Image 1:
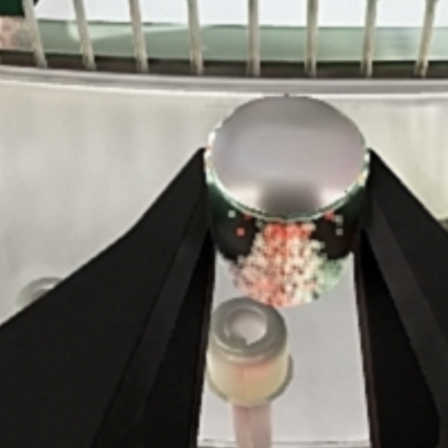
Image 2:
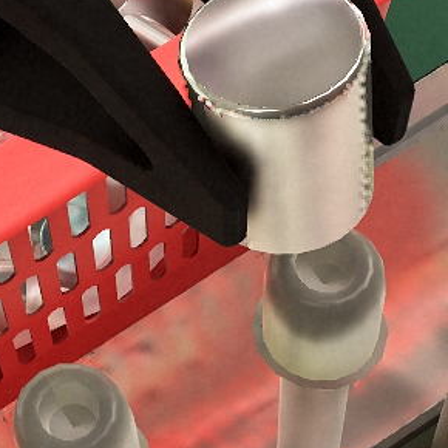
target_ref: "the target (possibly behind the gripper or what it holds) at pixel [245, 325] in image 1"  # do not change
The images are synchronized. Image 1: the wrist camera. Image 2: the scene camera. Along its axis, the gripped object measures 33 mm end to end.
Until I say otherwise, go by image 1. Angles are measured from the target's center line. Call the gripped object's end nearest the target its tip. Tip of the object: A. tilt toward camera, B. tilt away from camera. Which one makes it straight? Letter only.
A
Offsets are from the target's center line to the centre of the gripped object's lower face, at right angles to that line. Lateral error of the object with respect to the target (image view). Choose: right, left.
Right
